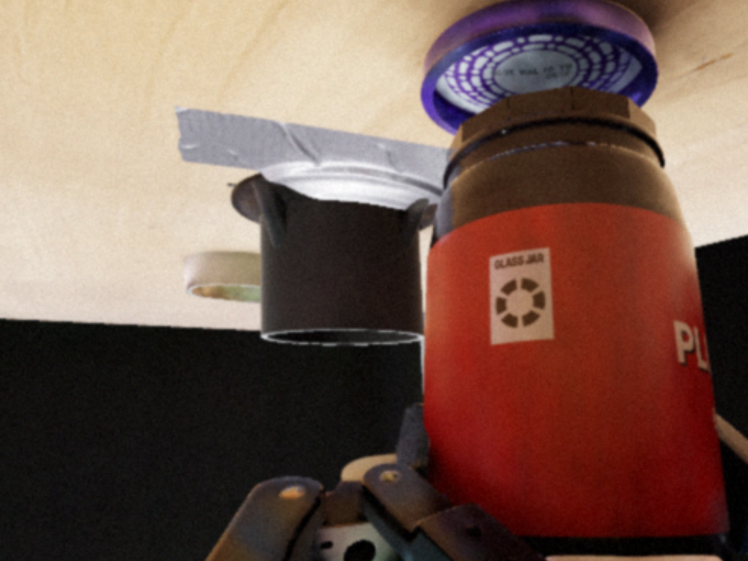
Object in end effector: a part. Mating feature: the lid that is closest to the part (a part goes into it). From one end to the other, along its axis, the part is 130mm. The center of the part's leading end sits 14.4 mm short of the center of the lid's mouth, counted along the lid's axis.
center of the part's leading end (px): (548, 151)
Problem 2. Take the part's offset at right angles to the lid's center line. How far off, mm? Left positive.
-3 mm
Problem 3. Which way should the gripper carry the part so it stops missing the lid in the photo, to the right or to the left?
It should carry it to the left.
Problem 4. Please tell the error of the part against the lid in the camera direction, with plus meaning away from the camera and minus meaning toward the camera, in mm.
+5 mm
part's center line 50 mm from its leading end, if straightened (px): (554, 320)
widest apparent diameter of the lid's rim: 212 px
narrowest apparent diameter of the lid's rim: 104 px
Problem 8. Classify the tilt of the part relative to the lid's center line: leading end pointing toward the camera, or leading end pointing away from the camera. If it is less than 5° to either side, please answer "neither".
away
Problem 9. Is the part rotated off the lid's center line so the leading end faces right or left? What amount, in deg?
left, 1°
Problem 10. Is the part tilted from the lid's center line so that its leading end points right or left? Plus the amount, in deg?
left, 1°
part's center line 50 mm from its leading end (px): (556, 314)
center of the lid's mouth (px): (535, 97)
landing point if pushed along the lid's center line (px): (546, 104)
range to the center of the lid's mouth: 18.3 cm
